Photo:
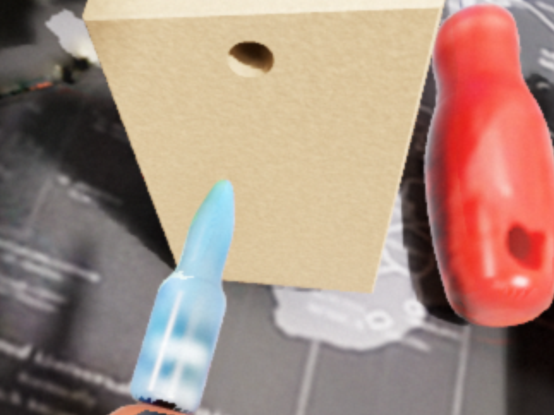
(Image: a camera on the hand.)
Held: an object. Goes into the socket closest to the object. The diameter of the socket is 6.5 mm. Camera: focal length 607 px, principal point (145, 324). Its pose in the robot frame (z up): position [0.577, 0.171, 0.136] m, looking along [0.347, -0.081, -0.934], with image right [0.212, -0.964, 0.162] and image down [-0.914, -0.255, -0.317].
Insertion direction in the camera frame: [0.21, -0.91, 0.35]
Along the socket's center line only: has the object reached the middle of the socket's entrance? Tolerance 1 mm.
No
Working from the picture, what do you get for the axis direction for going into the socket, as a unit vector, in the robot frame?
[1.00, 0.00, 0.00]
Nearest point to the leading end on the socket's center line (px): (225, 182)
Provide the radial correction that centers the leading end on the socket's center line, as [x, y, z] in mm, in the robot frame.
[0.0, -0.2, -0.2]
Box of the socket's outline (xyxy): [226, 41, 274, 77]
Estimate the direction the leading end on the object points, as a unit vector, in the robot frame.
[0.99, 0.01, 0.16]
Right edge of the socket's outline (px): (273, 63)
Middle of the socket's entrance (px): (250, 59)
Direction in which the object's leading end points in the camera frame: [0.23, -0.96, 0.19]
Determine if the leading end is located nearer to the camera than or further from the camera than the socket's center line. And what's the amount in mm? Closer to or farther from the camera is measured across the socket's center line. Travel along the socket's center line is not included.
0 mm
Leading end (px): (224, 181)
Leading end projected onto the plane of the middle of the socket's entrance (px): (249, 58)
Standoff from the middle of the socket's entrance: 20 mm
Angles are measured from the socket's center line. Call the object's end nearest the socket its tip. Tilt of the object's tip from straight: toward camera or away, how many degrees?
Toward, 9.4°
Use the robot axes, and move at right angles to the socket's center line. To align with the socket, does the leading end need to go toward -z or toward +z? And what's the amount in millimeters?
0 mm
